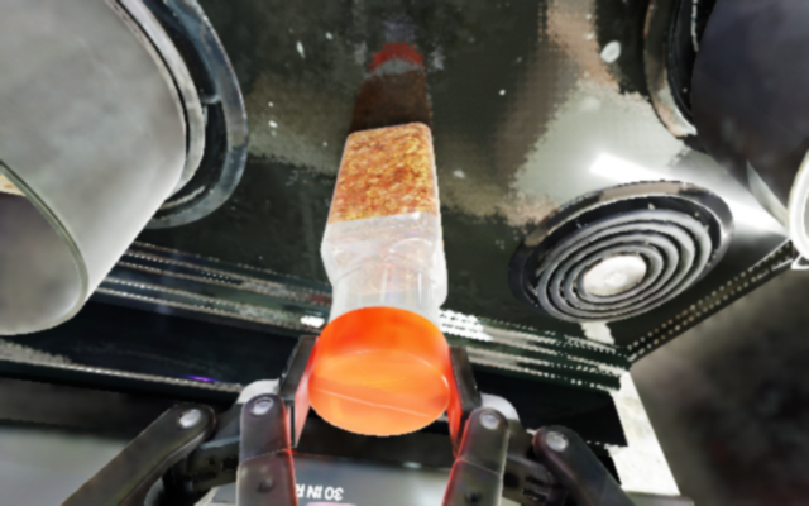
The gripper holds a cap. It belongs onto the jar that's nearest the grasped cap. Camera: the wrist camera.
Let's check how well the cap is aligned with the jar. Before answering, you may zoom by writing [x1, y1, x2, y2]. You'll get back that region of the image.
[330, 290, 520, 480]
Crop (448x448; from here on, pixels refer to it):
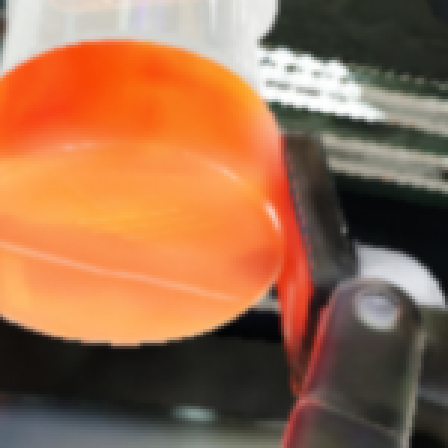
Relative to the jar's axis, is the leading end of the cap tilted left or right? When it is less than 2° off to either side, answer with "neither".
neither
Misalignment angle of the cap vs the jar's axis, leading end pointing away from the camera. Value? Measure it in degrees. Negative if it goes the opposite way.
10
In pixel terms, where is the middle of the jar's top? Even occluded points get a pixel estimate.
(128, 110)
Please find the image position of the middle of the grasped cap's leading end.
(124, 148)
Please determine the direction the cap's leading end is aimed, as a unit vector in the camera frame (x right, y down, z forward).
[0.01, -0.58, 0.82]
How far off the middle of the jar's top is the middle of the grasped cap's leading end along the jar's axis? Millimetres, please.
7.8 mm
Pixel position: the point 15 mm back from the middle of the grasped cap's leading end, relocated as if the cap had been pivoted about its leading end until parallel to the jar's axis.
(120, 229)
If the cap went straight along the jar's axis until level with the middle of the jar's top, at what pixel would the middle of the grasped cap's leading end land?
(127, 111)
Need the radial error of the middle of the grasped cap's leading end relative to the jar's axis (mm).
0.3 mm
